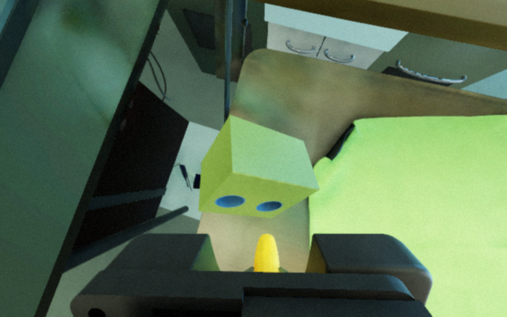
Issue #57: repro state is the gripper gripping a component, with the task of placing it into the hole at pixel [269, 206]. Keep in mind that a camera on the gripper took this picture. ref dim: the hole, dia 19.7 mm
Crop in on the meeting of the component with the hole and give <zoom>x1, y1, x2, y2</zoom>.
<zoom>220, 170, 350, 300</zoom>
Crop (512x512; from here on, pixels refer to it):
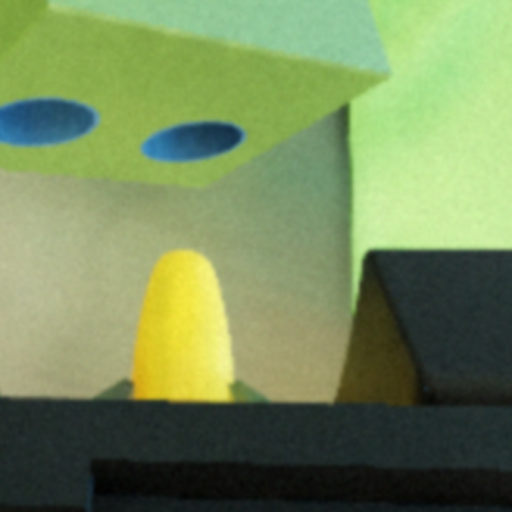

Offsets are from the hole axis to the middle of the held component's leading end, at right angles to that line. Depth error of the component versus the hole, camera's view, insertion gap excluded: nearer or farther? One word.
farther

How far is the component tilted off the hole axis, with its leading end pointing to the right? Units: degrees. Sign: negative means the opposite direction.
9

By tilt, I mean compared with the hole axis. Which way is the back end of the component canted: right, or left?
It's canted left.

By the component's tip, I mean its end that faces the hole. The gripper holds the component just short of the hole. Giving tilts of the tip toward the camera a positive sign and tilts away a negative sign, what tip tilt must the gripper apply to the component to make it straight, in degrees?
-14°

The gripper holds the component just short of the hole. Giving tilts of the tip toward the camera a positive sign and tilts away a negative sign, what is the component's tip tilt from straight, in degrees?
+14°

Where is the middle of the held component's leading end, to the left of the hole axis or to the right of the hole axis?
Left
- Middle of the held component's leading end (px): (183, 249)
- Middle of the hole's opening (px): (193, 142)
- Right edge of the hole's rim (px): (242, 135)
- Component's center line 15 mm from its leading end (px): (182, 334)
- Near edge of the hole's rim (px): (191, 123)
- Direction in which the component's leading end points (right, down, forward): [0.04, -0.93, 0.36]
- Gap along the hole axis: 17.3 mm
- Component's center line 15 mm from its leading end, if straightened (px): (195, 333)
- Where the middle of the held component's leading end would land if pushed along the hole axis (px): (171, 165)
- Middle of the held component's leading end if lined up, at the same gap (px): (207, 231)
